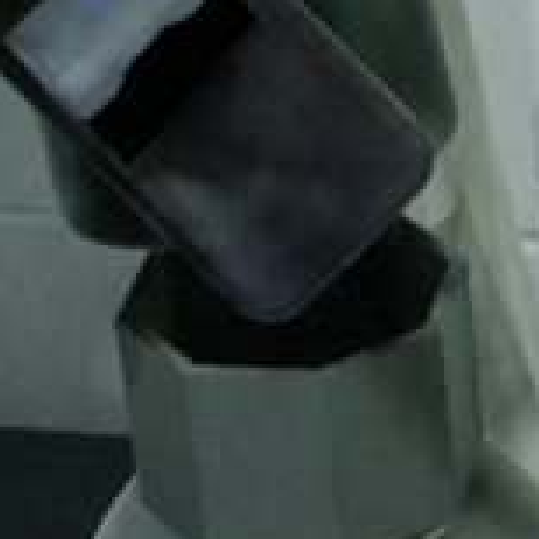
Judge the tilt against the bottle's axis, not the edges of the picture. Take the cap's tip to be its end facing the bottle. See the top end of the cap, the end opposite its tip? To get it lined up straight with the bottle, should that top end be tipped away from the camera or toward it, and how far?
Toward the camera, 11 degrees.
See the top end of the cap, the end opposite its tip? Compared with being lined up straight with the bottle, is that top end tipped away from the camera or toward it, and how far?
Away from the camera, 11 degrees.
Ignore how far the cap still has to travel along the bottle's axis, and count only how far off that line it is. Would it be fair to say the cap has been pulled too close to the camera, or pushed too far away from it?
pushed
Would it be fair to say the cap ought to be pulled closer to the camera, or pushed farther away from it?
pulled
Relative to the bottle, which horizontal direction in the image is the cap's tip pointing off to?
Right
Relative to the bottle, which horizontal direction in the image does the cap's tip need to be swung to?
Left
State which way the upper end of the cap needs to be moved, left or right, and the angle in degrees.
Right, 7 degrees
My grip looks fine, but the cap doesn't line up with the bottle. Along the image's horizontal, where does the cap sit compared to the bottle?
To the left of it.
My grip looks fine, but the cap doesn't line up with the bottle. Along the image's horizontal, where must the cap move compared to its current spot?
To the right of it.
